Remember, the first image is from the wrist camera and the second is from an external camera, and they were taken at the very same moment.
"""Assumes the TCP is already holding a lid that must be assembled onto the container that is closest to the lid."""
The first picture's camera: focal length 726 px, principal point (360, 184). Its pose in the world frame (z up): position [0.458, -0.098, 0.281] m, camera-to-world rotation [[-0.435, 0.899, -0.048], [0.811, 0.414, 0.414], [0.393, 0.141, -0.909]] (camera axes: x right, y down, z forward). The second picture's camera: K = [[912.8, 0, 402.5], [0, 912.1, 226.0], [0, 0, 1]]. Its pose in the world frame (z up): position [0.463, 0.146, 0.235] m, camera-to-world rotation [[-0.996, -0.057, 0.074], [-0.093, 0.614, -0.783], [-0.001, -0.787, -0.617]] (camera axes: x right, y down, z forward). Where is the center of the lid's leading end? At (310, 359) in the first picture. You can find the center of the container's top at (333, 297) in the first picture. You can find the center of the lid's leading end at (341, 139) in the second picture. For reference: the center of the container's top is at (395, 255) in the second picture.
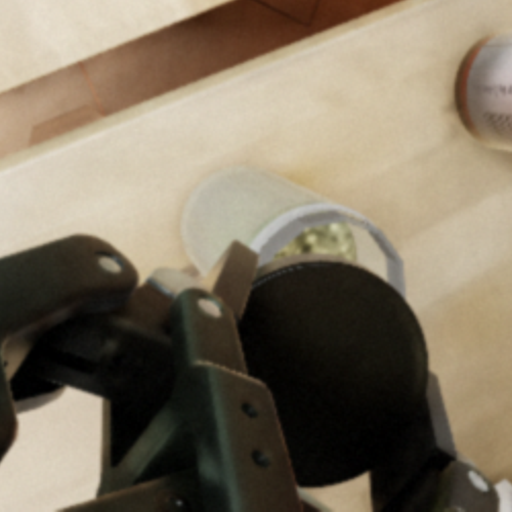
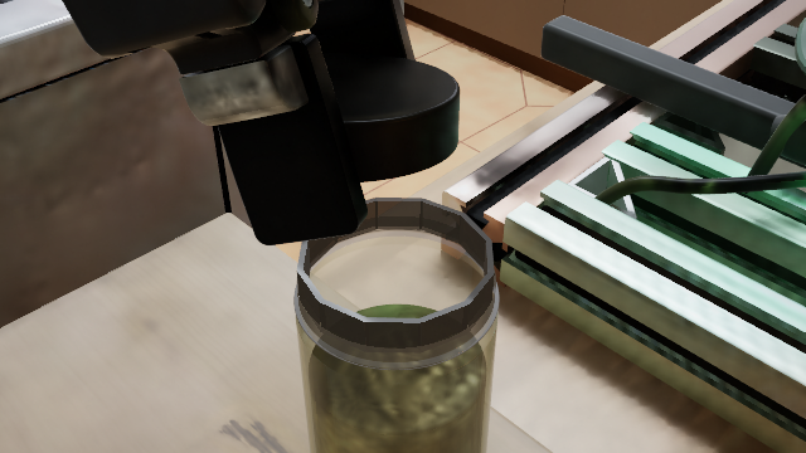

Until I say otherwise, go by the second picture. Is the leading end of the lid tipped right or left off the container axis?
Left
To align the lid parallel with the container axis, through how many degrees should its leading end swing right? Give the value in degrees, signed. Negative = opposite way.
2
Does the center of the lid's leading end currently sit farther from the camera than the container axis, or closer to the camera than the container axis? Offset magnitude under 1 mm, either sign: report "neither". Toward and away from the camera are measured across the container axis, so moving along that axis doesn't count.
Farther
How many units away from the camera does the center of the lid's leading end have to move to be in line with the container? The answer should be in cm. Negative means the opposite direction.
-1.18
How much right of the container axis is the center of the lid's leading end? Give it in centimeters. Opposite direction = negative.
-1.11
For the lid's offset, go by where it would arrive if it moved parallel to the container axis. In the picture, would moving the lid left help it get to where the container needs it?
No
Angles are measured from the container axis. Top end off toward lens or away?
away
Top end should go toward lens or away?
toward
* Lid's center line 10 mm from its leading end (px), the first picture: (316, 372)
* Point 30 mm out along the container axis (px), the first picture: (379, 334)
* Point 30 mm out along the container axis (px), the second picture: (394, 141)
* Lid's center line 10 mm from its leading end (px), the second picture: (341, 94)
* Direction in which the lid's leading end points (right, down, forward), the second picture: [-0.02, 0.90, 0.43]
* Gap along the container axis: 2.35 cm
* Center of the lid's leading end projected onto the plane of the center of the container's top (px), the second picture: (346, 224)
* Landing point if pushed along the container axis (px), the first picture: (280, 327)
